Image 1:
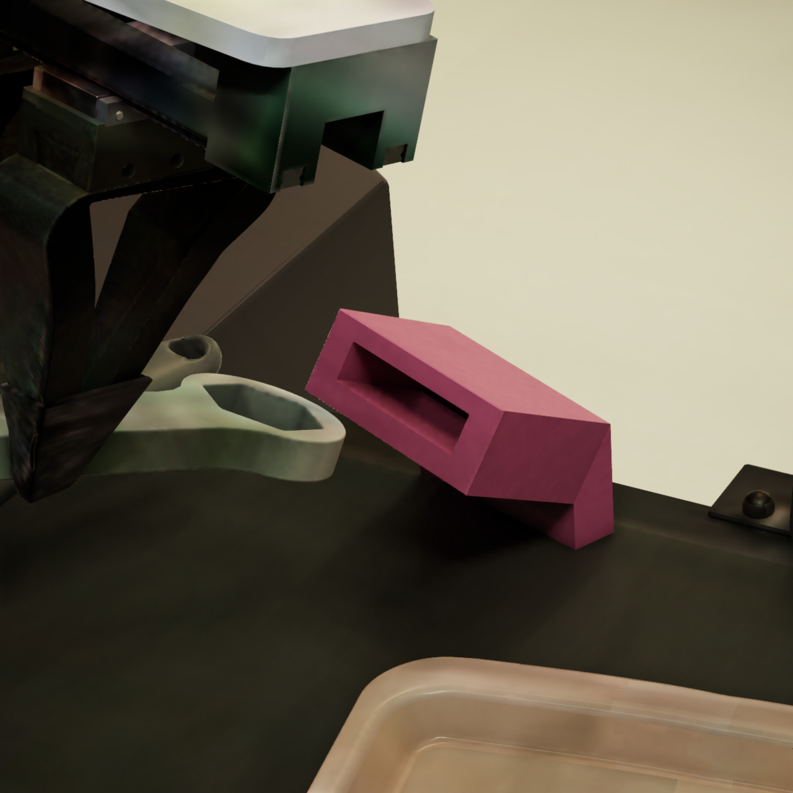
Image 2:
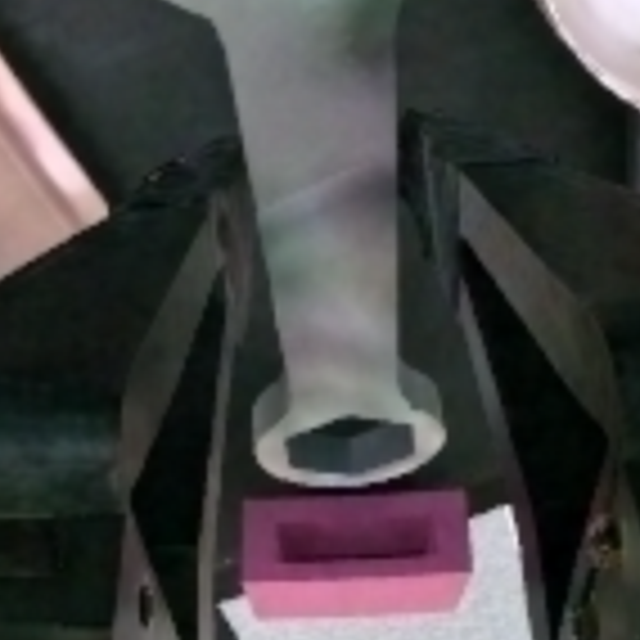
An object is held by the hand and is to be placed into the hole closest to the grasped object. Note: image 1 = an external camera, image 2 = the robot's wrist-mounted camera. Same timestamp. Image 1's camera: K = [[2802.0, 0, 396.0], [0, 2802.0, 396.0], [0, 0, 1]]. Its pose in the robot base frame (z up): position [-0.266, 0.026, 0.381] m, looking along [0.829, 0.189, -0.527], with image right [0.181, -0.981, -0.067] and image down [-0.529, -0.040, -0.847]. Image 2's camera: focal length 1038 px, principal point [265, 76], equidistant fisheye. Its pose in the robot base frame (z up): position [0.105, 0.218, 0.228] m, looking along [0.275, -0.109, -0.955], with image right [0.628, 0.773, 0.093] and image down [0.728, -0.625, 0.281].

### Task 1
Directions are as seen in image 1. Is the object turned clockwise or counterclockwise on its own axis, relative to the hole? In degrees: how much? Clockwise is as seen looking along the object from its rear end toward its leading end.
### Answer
Counterclockwise, 3 degrees

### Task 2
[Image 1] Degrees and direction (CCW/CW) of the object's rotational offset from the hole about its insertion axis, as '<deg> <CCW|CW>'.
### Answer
3 CCW

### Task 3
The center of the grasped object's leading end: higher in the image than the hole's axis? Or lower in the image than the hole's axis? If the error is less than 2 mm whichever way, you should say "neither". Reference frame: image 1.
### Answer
Lower

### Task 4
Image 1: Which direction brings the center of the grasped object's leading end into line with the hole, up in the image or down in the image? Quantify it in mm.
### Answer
Up, 8 mm

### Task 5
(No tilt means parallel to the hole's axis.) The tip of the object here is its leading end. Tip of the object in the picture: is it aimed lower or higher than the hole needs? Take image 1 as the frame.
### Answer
higher

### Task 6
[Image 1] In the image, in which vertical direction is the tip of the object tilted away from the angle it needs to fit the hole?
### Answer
Up

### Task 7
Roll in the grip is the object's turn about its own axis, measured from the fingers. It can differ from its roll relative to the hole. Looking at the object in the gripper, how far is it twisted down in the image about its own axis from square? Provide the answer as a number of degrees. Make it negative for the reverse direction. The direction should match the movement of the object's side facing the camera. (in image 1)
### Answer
-1

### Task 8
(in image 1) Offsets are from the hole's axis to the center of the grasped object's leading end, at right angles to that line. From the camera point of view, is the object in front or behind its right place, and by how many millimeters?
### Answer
Behind, 3 mm
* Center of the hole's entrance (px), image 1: [401, 397]
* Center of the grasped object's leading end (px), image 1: [311, 424]
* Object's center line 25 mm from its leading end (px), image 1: [236, 427]
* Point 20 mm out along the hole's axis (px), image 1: [346, 390]
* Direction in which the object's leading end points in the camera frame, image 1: [0.61, -0.01, 0.80]
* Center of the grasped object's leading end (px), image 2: [352, 465]
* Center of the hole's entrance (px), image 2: [356, 539]
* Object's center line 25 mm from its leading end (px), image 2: [347, 412]
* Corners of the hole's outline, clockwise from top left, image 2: [274, 522], [435, 514], [438, 555], [274, 562]
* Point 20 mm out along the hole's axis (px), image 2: [356, 514]
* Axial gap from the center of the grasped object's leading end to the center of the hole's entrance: 28 mm
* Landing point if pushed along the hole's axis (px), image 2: [351, 505]
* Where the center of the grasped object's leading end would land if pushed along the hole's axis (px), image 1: [388, 432]
